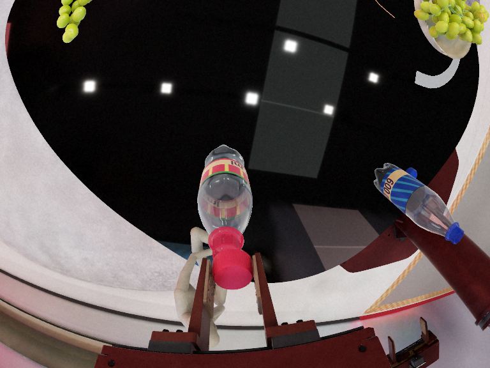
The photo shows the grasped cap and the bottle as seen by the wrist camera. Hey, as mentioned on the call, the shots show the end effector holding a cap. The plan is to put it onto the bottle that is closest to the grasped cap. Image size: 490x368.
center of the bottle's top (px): [226, 254]
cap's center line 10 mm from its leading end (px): [232, 272]
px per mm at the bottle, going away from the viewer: 0.9
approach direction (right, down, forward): [-0.09, -0.43, 0.90]
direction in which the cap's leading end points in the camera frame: [-0.08, -0.45, 0.89]
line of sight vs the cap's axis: 46°
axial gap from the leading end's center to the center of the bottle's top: 14 mm
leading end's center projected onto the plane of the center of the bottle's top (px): [231, 251]

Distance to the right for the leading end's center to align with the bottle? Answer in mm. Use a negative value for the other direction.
-4

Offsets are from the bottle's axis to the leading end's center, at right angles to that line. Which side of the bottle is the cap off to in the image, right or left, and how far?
Right, 4 mm

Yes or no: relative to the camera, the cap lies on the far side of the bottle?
No

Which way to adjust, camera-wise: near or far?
Far.

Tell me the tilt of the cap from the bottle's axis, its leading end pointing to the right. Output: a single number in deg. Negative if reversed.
0
